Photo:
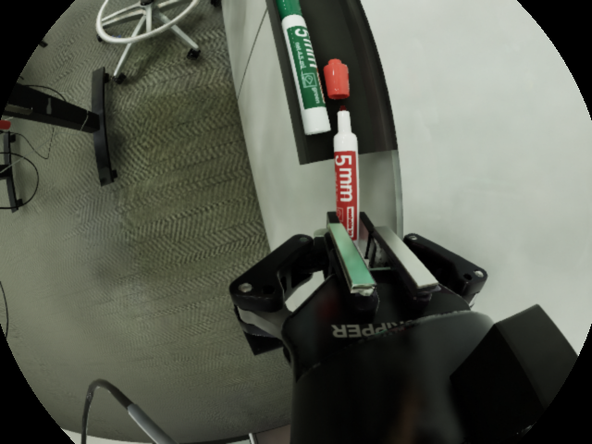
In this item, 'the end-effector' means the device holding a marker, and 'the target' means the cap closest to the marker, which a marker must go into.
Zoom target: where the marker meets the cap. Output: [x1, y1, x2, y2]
[300, 60, 400, 160]
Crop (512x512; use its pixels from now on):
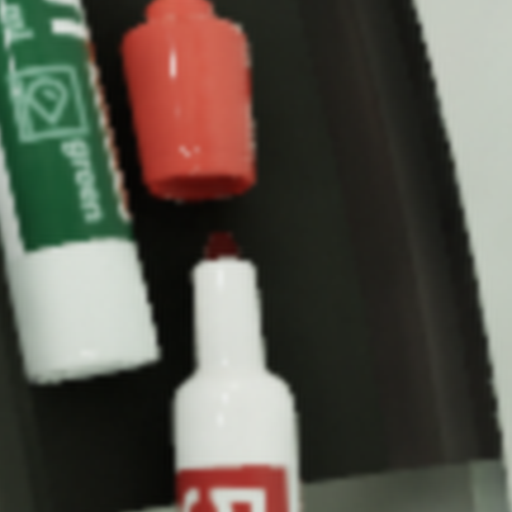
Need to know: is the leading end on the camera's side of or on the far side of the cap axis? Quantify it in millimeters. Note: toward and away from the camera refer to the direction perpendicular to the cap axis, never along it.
Hard to tell from this view: somewhere between 3.0 mm to the camera's side and 8.0 mm to the far side. A closer look or another angle would help.
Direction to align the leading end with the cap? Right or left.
Left
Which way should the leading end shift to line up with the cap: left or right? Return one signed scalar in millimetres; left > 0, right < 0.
+2.2
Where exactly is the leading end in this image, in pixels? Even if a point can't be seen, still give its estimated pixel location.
(220, 233)
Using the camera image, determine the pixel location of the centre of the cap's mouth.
(200, 187)
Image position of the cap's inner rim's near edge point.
(198, 174)
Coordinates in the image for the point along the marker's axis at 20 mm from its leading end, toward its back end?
(231, 366)
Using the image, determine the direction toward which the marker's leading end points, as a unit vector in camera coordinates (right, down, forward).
[-0.06, -0.97, -0.25]
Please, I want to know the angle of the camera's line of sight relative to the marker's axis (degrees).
74 degrees
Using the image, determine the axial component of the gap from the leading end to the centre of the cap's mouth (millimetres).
6.8 mm
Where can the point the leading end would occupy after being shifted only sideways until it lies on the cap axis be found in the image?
(205, 231)
